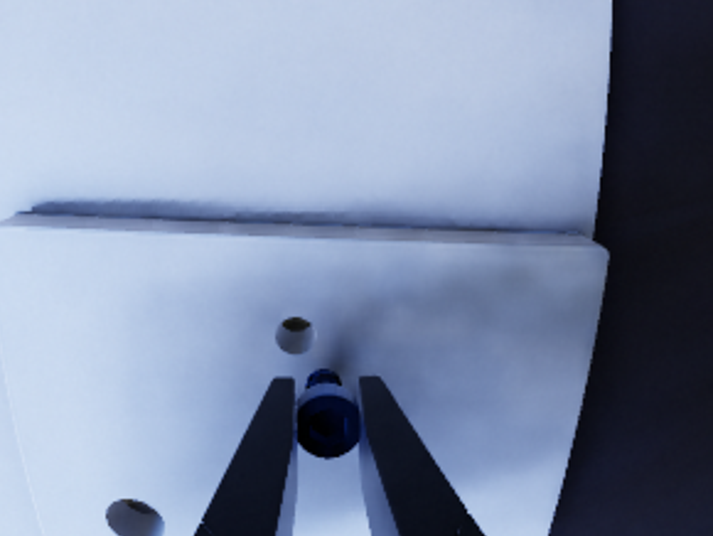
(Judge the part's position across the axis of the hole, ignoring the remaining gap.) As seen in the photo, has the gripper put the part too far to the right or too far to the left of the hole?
It has put it too far to the right.

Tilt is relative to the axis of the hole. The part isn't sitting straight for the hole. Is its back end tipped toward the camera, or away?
Toward

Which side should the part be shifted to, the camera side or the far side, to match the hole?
The camera side, 10.8 mm.

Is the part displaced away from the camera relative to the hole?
Yes
